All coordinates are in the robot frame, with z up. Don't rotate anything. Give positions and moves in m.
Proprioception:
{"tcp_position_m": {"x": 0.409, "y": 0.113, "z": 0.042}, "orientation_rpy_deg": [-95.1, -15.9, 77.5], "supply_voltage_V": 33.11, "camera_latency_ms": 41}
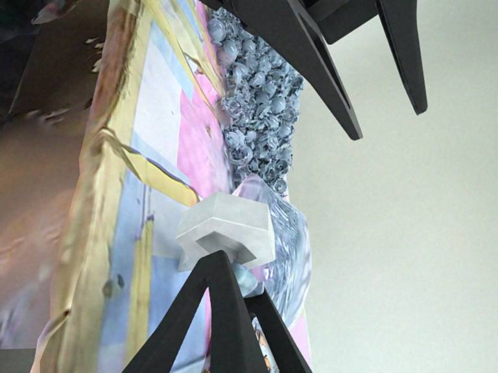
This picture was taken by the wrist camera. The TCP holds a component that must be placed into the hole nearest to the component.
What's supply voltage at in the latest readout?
33.11 V
